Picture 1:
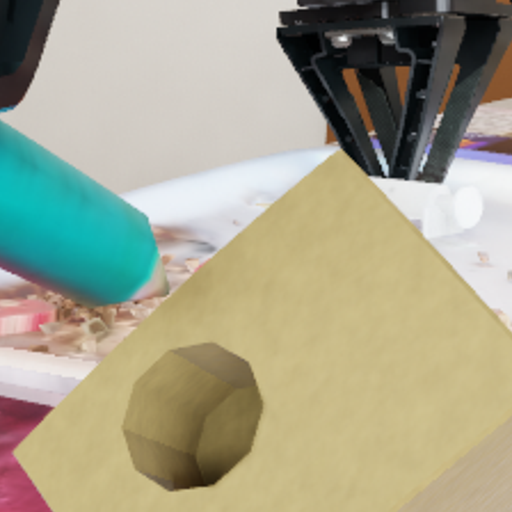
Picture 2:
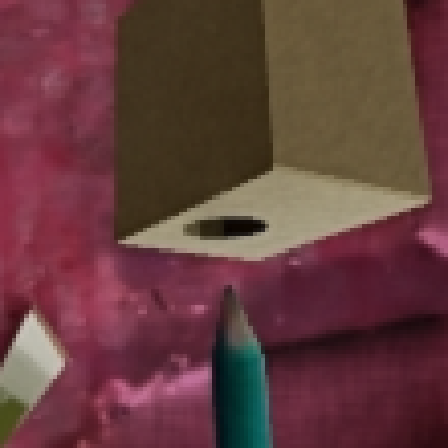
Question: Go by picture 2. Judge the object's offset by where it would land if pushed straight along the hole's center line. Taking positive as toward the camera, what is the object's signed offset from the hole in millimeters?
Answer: +7.5 mm
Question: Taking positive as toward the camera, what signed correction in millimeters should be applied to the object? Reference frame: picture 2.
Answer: -7.5 mm
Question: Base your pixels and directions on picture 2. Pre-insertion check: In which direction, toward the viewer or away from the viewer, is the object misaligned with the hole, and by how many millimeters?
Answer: Toward the viewer, 7.5 mm
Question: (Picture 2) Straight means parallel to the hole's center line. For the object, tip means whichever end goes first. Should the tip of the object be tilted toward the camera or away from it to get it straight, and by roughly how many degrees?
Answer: Away from the camera, 3°
